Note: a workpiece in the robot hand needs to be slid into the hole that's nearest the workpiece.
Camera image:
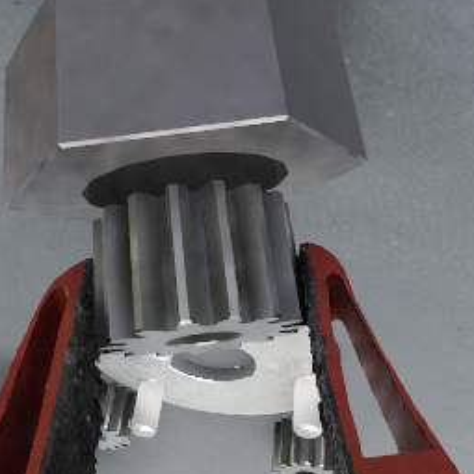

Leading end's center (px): [190, 214]
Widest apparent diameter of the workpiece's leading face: 196 px
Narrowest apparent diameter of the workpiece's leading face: 59 px
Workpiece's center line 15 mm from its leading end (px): [198, 285]
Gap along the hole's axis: 4.5 mm
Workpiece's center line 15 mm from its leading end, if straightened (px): [198, 286]
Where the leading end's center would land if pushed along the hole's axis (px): [188, 194]
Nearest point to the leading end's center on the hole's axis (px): [188, 207]
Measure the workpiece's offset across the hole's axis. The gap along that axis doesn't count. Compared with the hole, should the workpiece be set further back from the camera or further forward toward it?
Further forward
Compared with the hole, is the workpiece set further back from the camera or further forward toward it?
Further back
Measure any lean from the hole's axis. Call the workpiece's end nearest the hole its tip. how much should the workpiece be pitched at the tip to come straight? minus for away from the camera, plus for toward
+3.8°
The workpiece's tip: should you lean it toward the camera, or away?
toward
